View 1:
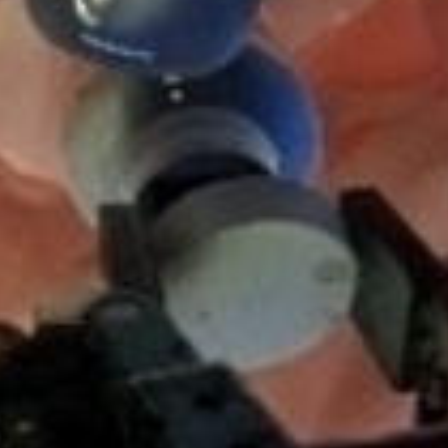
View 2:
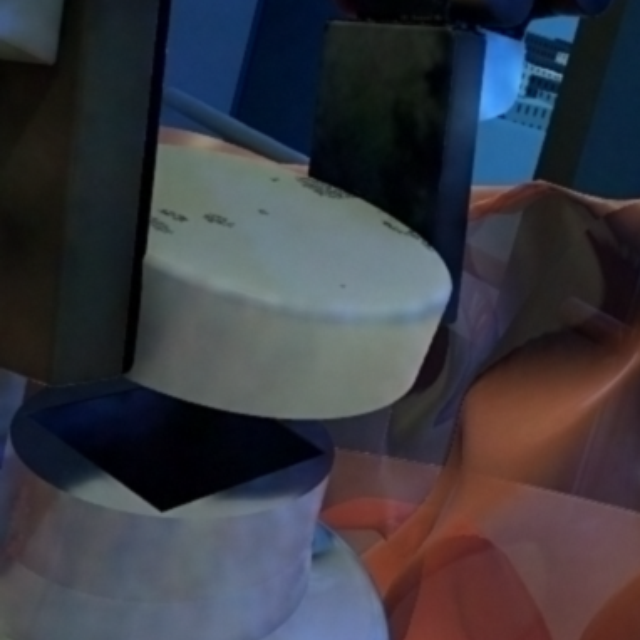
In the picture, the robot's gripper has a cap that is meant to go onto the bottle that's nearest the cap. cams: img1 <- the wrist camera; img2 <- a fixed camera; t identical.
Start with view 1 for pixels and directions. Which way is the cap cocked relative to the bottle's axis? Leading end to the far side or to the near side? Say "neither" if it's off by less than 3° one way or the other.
near side
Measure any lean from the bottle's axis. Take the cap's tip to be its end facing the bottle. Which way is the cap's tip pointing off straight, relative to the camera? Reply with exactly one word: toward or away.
toward
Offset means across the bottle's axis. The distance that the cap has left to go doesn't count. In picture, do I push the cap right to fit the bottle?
No
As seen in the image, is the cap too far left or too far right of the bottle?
Too far right
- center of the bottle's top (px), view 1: (209, 219)
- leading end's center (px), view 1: (240, 258)
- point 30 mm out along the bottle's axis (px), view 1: (234, 325)
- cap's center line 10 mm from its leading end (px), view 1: (250, 298)
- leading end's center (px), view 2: (240, 314)
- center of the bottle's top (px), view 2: (184, 433)
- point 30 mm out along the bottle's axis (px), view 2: (252, 164)
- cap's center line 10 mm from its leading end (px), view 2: (272, 231)
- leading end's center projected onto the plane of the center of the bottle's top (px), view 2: (212, 423)
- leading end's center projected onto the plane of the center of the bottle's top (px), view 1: (229, 216)
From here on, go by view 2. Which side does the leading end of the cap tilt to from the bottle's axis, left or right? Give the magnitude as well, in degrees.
left, 5.2°
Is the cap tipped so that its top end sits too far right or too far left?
right
